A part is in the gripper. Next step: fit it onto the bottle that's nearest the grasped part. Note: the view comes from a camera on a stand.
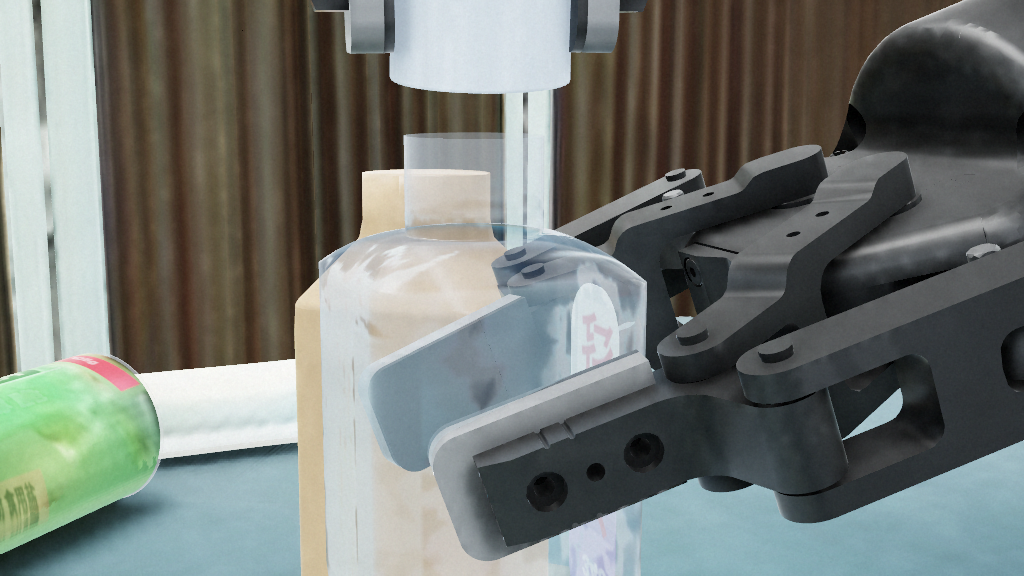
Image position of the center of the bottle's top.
[473, 230]
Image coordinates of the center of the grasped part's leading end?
[480, 79]
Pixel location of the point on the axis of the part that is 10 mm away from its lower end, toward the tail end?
[480, 17]
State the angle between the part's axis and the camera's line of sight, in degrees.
82
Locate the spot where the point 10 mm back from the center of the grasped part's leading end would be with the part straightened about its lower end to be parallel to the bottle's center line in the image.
[479, 17]
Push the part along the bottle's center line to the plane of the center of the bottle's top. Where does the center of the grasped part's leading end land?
[480, 236]
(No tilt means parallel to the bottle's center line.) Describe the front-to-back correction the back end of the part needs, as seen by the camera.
Leaning away from the camera
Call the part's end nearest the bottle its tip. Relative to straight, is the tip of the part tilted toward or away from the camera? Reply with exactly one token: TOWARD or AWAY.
AWAY
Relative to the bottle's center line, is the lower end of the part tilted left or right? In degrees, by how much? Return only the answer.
1 degree left
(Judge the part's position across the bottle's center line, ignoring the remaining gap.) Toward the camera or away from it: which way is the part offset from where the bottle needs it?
Toward
